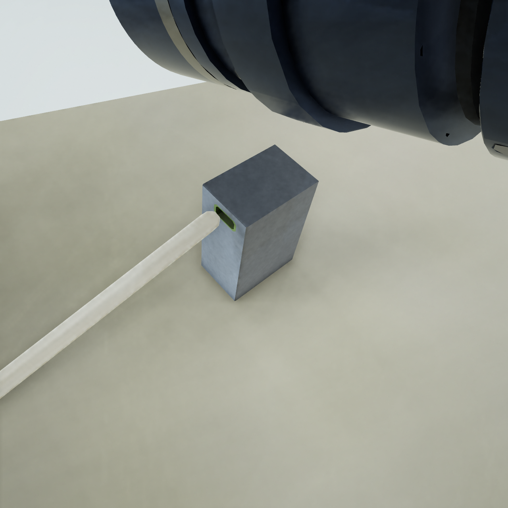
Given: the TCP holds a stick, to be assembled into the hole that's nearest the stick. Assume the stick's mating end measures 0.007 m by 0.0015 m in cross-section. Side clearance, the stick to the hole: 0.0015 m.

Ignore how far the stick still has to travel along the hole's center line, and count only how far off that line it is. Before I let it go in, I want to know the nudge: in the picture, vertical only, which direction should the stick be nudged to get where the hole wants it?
Down
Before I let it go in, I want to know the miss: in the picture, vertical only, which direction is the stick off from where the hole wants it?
Up
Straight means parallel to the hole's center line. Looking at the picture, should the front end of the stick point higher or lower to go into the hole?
lower
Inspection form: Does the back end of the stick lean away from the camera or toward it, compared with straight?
The back end leans 15.9° away from the camera.
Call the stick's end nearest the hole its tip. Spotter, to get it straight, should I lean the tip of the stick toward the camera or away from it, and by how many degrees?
Away from the camera, 15.9°
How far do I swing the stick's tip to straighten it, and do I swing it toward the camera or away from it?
15.9°, away from the camera
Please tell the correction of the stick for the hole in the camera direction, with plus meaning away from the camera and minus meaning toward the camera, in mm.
+5 mm
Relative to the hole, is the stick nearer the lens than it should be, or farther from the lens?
Nearer
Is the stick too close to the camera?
Yes.
